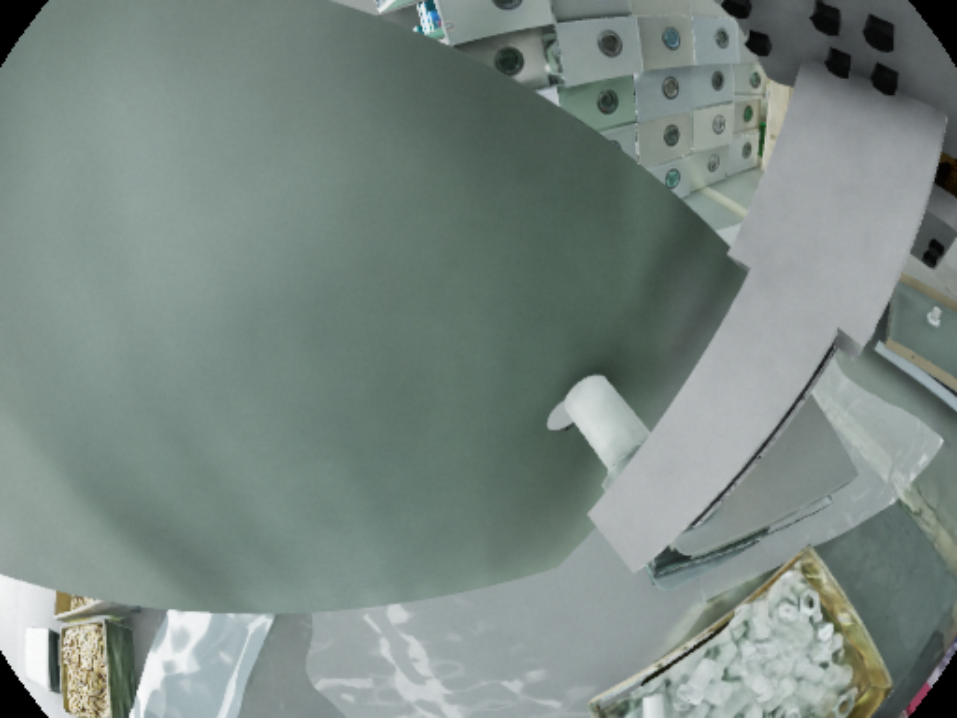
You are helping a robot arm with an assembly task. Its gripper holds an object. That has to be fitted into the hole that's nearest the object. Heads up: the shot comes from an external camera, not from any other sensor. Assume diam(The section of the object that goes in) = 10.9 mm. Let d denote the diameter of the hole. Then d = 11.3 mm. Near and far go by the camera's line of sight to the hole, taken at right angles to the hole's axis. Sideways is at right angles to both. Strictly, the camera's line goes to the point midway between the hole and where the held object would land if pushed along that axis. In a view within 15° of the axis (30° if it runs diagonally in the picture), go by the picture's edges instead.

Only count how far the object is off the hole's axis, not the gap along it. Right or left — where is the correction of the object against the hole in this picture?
Left
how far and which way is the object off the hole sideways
6.0 mm right
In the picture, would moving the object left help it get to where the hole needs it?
Yes
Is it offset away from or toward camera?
Toward
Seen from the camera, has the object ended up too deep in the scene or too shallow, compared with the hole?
Too shallow
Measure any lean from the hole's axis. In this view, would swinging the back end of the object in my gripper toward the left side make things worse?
Yes
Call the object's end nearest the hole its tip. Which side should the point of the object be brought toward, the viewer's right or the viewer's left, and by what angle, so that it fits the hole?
The viewer's left, 4.1°
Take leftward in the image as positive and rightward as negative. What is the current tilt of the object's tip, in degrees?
-4.1°
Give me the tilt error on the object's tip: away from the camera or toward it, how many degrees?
Toward the camera, 7.8°
